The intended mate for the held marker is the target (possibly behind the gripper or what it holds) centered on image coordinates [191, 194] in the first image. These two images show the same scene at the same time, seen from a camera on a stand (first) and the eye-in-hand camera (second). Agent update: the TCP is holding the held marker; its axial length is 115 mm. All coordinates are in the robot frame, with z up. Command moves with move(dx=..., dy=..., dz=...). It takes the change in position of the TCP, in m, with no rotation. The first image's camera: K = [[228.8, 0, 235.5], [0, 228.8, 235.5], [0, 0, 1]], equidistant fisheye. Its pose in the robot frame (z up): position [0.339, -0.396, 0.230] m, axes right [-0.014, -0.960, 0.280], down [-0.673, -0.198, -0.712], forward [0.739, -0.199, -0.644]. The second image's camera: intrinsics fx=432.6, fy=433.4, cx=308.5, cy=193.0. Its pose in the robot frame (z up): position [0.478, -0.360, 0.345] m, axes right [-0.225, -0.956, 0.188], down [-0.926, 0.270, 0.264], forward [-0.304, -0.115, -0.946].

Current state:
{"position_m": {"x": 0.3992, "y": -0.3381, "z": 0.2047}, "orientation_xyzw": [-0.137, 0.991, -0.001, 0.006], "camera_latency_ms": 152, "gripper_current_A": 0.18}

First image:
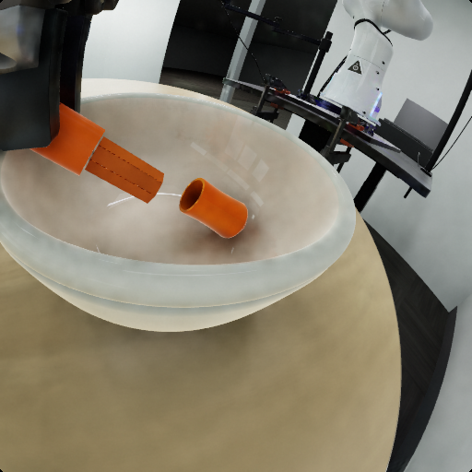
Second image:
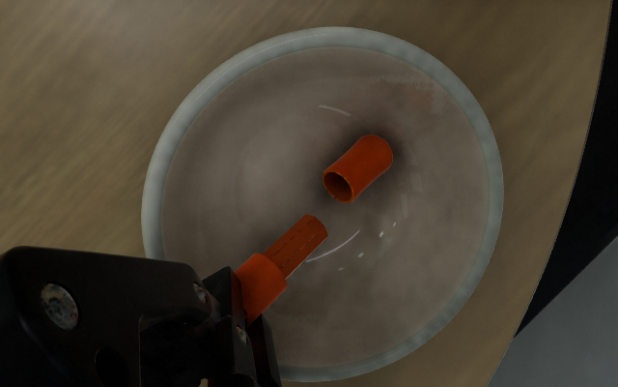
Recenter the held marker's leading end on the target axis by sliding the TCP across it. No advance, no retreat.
move(dx=0.0075, dy=0.0010, dz=0.0018)
